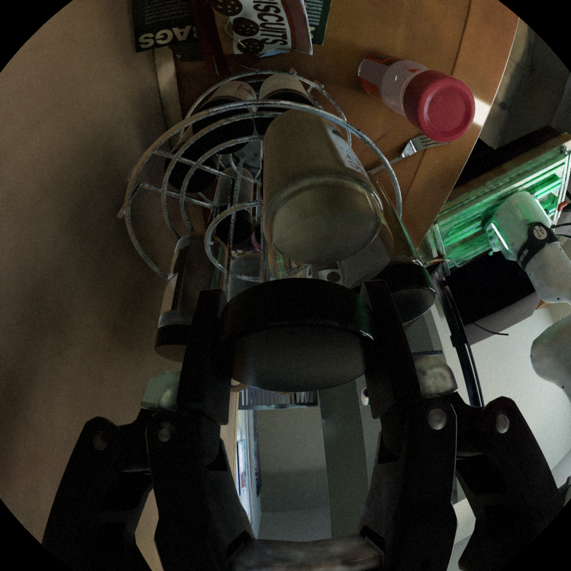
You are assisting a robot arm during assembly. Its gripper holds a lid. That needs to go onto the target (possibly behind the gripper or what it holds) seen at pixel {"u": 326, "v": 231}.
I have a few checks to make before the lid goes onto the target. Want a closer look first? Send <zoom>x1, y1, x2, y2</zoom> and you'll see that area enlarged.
<zoom>130, 160, 430, 460</zoom>
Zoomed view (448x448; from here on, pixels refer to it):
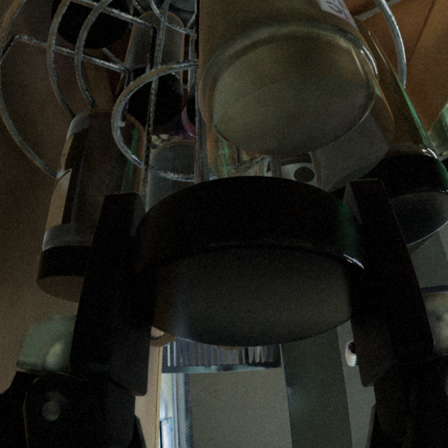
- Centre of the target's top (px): [293, 106]
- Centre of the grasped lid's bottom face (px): [248, 253]
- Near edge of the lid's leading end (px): [226, 176]
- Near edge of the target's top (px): [287, 40]
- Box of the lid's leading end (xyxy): [134, 174, 360, 300]
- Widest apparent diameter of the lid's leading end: 226 px
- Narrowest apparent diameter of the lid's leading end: 126 px
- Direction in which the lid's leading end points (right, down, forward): [0.00, -0.74, 0.67]
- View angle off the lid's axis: 58 degrees
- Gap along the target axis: 31.3 mm
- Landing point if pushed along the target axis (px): [237, 134]
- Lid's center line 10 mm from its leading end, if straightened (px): [252, 302]

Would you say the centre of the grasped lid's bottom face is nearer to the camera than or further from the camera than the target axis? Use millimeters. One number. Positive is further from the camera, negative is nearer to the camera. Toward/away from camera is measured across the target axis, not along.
6.5

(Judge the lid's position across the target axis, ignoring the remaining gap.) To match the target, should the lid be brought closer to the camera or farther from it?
Closer

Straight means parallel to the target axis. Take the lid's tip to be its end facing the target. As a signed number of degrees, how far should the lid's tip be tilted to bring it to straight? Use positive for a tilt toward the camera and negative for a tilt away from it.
+10°

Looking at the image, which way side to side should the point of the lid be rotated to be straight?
Left

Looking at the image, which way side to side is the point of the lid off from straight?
Right
